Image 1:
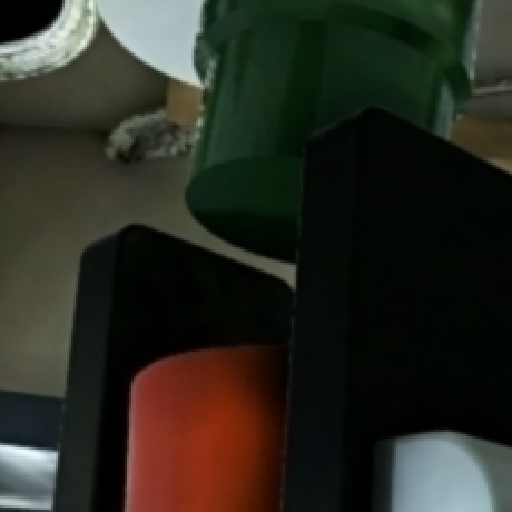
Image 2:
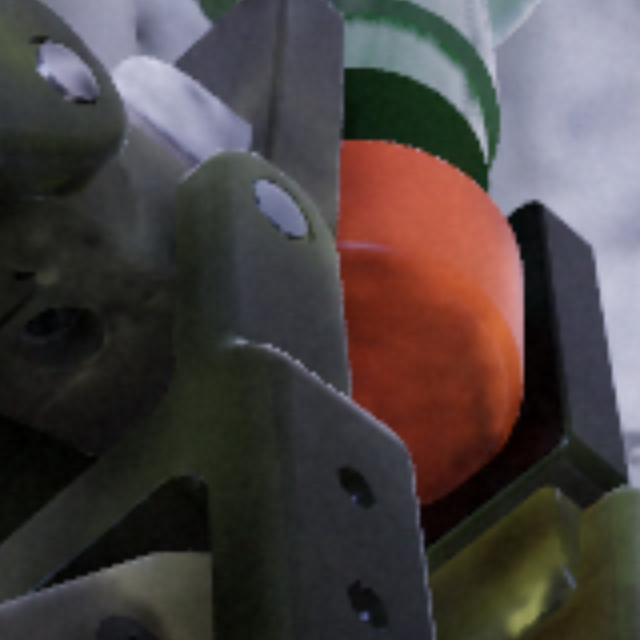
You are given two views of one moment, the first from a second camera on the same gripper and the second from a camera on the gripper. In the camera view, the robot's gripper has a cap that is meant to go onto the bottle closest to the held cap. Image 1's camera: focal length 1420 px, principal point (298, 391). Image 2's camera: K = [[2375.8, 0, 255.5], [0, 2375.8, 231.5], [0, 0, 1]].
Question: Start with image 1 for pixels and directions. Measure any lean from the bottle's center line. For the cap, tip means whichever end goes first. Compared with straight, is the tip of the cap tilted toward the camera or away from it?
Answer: The tip is tilted 2° toward the camera.
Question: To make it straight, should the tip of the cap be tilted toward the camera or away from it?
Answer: The tip should be tilted 2° away from the camera.
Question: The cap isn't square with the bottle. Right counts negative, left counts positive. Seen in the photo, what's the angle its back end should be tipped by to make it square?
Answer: 8°
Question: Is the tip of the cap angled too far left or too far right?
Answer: Too far left
